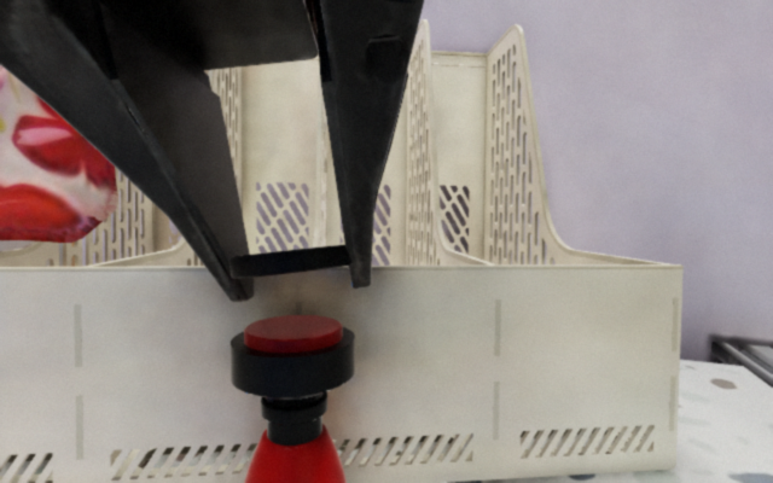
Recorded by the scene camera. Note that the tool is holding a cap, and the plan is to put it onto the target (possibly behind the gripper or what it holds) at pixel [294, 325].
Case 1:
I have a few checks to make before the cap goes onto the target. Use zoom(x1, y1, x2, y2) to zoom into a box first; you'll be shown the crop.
zoom(180, 210, 380, 410)
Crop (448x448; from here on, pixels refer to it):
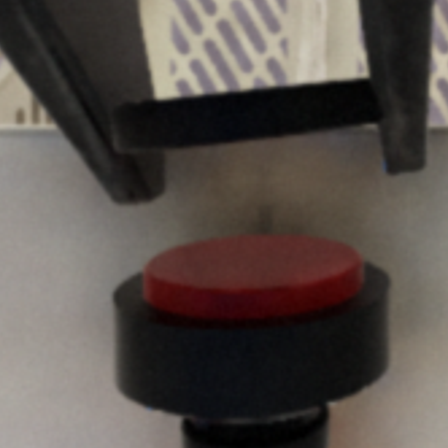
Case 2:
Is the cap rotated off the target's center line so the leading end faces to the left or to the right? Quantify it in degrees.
5.8° right
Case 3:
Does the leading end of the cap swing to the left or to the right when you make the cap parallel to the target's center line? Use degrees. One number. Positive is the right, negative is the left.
-5.8
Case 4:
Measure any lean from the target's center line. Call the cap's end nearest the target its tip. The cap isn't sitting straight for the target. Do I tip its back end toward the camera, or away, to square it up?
Toward
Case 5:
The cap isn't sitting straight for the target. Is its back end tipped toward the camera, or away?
Away
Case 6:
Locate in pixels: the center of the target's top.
(255, 258)
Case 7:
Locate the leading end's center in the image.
(259, 135)
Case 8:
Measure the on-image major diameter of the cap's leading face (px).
282
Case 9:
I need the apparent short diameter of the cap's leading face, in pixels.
8
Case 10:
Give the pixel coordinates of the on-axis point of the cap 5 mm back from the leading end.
(255, 101)
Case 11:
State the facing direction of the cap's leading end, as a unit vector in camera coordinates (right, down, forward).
[0.11, 0.99, -0.02]
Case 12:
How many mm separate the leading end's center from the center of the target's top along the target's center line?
17.5 mm
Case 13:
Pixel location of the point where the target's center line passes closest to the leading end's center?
(255, 138)
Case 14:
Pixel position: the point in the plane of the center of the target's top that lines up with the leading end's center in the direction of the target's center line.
(259, 253)
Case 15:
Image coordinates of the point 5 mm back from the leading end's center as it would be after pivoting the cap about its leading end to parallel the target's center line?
(259, 101)
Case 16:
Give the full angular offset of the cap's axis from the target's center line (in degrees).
8.2
